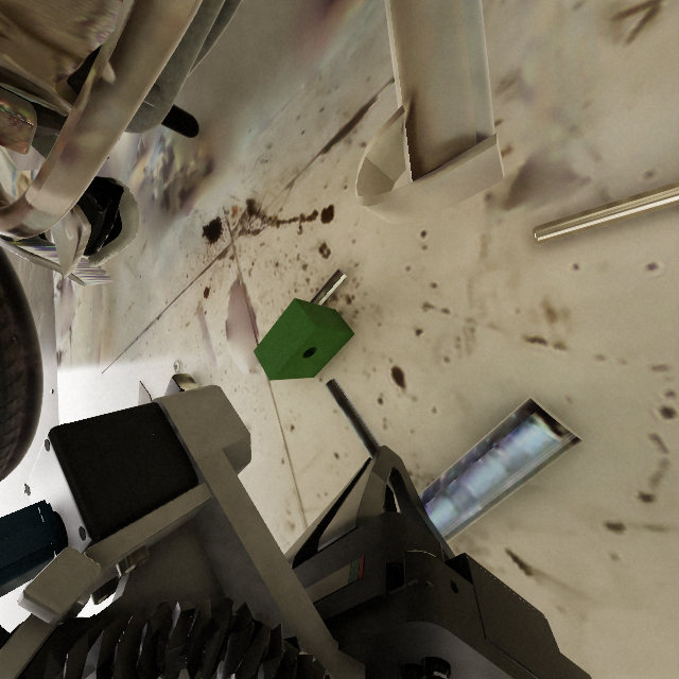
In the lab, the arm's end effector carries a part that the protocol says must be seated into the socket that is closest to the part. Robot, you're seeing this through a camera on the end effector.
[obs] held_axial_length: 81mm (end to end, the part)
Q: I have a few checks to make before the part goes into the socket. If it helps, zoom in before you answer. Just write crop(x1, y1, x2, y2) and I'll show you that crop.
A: crop(290, 320, 400, 430)
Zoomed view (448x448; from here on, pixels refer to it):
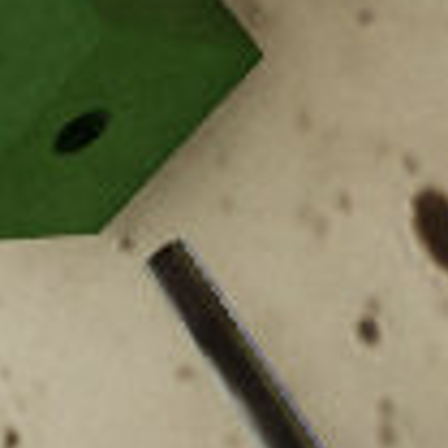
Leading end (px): (165, 255)
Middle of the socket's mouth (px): (82, 132)
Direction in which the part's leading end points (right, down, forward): [-0.54, -0.73, 0.42]
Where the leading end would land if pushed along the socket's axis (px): (83, 132)
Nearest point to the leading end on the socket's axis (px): (163, 255)
